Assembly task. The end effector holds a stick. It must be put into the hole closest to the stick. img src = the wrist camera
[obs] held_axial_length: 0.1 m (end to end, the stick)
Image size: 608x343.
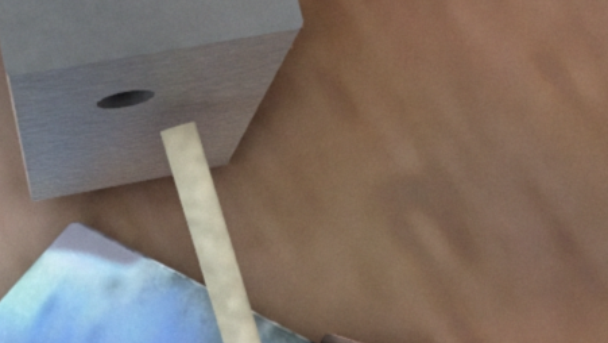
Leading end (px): (177, 127)
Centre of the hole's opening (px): (125, 99)
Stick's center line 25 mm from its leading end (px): (232, 308)
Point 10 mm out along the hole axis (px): (142, 177)
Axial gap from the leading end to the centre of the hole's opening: 2.4 mm
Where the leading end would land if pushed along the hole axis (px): (173, 109)

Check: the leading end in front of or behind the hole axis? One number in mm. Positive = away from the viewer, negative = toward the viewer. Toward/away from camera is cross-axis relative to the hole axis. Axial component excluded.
9.9

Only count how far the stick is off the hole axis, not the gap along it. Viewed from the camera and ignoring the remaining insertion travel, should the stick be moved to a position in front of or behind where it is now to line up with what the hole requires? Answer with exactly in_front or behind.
in_front

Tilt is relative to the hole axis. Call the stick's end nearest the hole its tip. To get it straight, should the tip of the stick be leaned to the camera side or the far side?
Lean it 10° to the far side.

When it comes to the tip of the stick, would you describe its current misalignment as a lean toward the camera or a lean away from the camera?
Toward

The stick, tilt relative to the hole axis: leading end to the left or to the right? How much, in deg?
Left, 5°

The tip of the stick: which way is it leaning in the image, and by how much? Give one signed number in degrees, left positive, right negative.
5°
